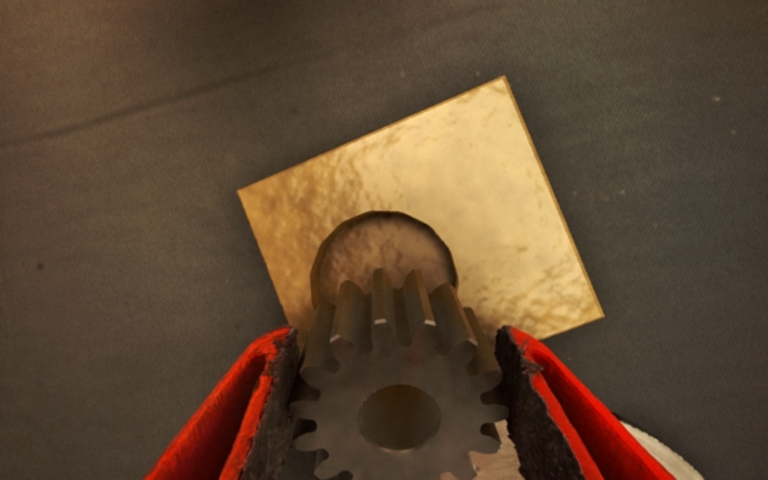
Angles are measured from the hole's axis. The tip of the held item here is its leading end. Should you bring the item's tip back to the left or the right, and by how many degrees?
The right, 7°
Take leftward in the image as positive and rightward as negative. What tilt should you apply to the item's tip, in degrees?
-7°
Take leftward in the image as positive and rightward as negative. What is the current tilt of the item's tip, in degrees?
7°
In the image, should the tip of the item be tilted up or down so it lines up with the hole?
down
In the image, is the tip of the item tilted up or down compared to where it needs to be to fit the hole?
up
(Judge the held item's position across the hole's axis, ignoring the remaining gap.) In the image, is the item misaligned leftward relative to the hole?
No
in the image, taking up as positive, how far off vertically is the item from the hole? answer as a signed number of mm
-12.9 mm
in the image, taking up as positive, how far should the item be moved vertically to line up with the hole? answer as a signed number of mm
+12.9 mm
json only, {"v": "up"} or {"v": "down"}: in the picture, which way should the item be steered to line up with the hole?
{"v": "up"}
